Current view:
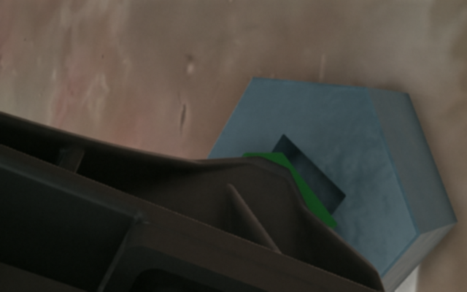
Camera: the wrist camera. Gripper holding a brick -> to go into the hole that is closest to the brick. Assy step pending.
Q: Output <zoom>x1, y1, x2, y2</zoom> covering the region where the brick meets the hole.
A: <zoom>170, 32, 430, 292</zoom>
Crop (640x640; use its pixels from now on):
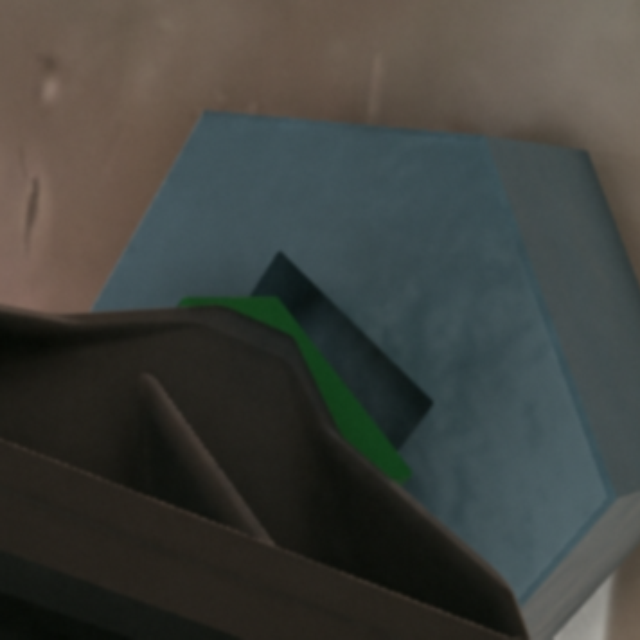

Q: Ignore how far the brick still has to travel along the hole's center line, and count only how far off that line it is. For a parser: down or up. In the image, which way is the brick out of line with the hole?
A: down

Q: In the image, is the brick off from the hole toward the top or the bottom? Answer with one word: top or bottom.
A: bottom

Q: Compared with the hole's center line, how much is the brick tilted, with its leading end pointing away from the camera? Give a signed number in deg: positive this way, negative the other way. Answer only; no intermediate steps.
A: -1

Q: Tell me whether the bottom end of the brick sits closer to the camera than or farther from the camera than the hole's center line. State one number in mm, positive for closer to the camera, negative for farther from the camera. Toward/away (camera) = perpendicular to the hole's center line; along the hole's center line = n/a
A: 1

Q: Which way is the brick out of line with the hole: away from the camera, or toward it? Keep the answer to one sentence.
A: It is out of line toward the camera.

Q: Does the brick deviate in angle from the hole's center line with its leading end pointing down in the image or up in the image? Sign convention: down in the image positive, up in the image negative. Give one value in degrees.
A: 1

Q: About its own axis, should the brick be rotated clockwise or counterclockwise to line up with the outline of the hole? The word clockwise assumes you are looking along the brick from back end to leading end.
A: counterclockwise

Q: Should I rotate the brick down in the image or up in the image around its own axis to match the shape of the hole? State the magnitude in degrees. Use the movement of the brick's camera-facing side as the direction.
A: up, 6 degrees

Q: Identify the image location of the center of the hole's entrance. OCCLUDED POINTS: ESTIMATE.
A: (293, 408)

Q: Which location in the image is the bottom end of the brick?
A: (275, 456)

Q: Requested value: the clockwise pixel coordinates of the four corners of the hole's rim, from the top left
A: (279, 249), (434, 402), (308, 570), (174, 413)

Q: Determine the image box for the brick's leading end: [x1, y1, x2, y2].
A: [159, 295, 414, 617]

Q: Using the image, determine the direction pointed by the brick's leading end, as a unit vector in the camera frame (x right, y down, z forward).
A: [0.70, 0.00, 0.72]

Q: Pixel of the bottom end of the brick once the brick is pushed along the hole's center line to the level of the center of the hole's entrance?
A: (305, 450)
